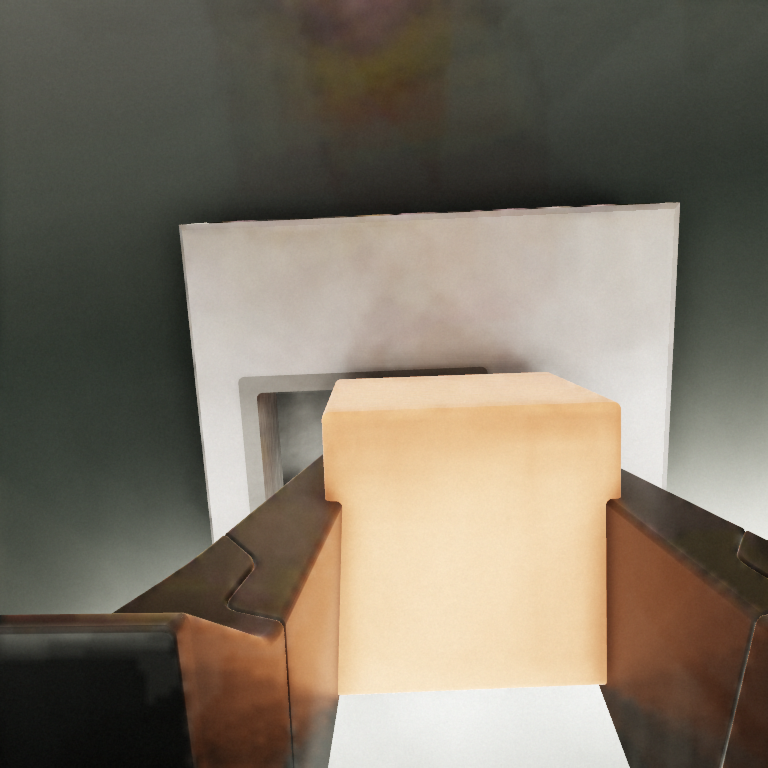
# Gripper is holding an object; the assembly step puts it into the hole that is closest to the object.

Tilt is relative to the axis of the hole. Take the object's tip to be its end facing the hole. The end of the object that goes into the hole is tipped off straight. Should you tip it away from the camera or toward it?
toward

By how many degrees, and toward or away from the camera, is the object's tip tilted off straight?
6 degrees, away from the camera.

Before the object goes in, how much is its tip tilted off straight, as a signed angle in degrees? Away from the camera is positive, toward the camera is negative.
+6°

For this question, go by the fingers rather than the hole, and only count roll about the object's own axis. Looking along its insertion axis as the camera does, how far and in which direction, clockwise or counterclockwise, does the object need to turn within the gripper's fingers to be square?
It needs to turn 2° clockwise in the fingers.

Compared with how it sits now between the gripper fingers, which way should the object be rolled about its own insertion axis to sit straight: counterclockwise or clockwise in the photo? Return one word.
clockwise

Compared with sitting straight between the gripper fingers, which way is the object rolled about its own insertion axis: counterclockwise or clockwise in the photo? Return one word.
counterclockwise

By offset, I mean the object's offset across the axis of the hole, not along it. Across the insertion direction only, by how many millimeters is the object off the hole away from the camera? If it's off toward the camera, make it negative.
-2.1 mm

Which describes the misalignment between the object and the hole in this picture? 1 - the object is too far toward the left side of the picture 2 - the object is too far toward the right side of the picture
2

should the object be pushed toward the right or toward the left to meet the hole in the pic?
toward the left
